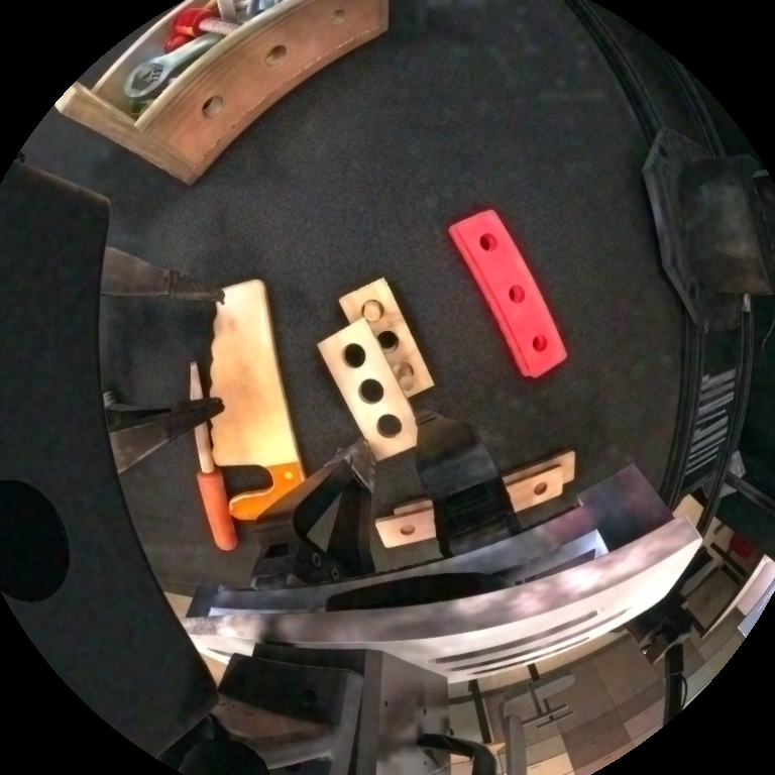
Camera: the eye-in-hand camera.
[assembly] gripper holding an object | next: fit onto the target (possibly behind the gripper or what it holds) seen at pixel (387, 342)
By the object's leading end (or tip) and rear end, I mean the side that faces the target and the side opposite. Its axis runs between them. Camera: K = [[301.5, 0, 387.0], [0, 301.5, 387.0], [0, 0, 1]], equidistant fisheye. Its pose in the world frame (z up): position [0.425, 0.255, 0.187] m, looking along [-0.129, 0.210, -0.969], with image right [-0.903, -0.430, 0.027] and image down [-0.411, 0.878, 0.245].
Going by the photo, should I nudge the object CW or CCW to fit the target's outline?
Nudge it 2° CW.
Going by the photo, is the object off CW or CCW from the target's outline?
It's off 2° CCW.
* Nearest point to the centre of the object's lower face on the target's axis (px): (388, 347)
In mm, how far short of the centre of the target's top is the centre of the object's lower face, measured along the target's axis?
Hard to tell from nearly end-on: roughly 8 to 26 mm. A side view would settle it.
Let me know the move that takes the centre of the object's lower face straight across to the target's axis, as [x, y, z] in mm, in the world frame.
[2.4, -23.7, 0.0]
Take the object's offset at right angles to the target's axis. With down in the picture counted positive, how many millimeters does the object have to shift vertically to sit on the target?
-22.4 mm
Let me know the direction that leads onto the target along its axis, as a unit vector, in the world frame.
[0.00, 0.00, -1.00]
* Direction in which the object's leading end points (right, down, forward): [0.18, -0.19, 0.97]
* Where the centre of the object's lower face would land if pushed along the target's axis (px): (373, 381)
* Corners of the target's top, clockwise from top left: (337, 299), (384, 276), (435, 385), (390, 405)
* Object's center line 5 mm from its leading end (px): (371, 392)
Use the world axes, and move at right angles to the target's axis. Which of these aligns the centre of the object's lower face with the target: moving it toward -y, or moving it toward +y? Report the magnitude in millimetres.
-y, 23.7 mm
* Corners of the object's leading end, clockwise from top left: (320, 343), (366, 317), (427, 438), (379, 457)
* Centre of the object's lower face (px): (373, 390)
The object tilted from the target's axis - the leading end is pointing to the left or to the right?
Right
